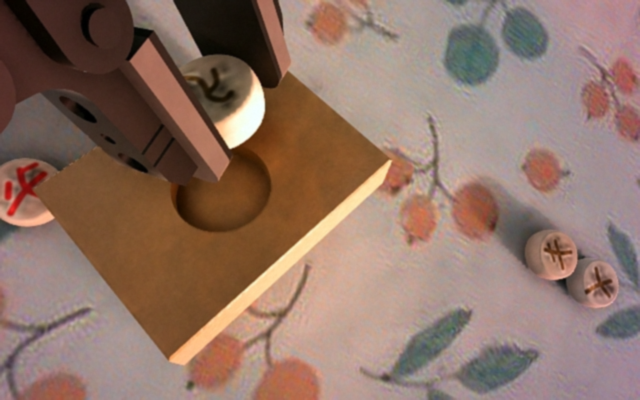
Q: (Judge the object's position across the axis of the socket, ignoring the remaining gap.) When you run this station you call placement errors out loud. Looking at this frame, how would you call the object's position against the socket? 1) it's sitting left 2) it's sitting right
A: 2
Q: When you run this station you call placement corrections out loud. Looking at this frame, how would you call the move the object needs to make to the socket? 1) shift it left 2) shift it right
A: 1
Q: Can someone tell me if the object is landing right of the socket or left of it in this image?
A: It's landing right of it.
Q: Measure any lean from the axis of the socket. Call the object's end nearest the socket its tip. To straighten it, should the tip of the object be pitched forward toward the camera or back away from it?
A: The tip should be pitched back away from the camera.
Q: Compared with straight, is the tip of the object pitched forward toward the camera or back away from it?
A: The tip is pitched forward toward the camera.
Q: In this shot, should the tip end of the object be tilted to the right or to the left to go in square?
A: It should be tilted to the left.
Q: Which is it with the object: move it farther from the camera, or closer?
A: Move it closer to the camera, 10.9 mm.
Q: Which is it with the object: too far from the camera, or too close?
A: Too far from the camera, 10.9 mm.
